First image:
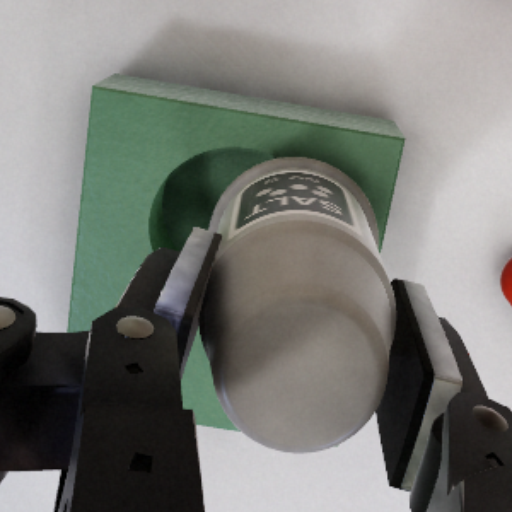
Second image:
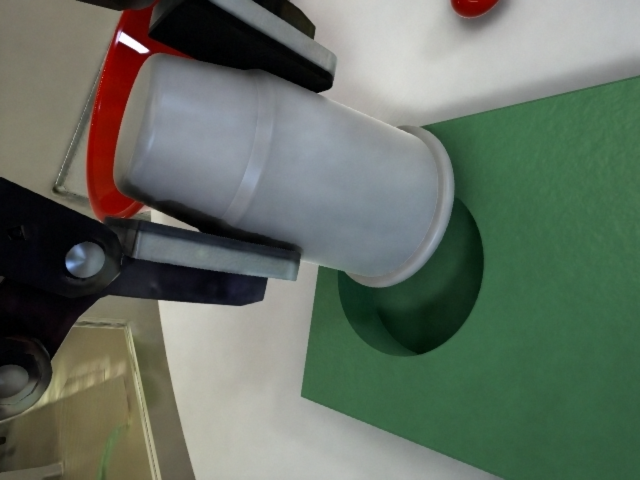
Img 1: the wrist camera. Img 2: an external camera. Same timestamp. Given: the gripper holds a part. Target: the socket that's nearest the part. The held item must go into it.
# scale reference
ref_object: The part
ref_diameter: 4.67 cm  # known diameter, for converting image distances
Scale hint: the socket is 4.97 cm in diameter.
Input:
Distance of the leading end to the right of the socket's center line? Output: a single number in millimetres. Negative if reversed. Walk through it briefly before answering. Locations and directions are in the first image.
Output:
Leading end at (293, 238), socket at (235, 231)
Gap along the axis ≈ 4.4 mm
Pushed straight in, it lands at (293, 231)
Its miss has a component of 57.3 px right
Scale that way ≈ 3.51 px/mm
Offset = 57.3 / 3.51 = 16.3 mm
=> 16.3
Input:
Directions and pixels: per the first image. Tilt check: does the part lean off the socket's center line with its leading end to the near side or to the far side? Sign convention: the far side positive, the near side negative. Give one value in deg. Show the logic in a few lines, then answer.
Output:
Leading end at (293, 238)
50 mm back along its center line: (297, 317)
If it were straight, that would be at (290, 347)
The difference has a component of 29.6 px to the near side
At about 4.6 px/mm, that's 29.6 / 4.6 = 6.4 mm
Its tail end leans asin(6.4 / 50) = 7° that way, so its leading end points to the far side
=> 7
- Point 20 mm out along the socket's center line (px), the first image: (227, 264)
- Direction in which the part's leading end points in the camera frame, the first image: [-0.02, -0.08, 1.00]
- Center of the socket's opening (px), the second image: (400, 266)
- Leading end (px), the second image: (390, 207)
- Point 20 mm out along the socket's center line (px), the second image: (353, 254)
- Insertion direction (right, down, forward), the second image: [0.72, 0.19, 0.66]
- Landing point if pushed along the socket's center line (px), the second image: (399, 211)
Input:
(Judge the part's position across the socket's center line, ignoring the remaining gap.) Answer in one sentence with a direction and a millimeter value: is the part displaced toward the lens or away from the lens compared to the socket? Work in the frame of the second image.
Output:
It is displaced 6.6 mm away from the lens.
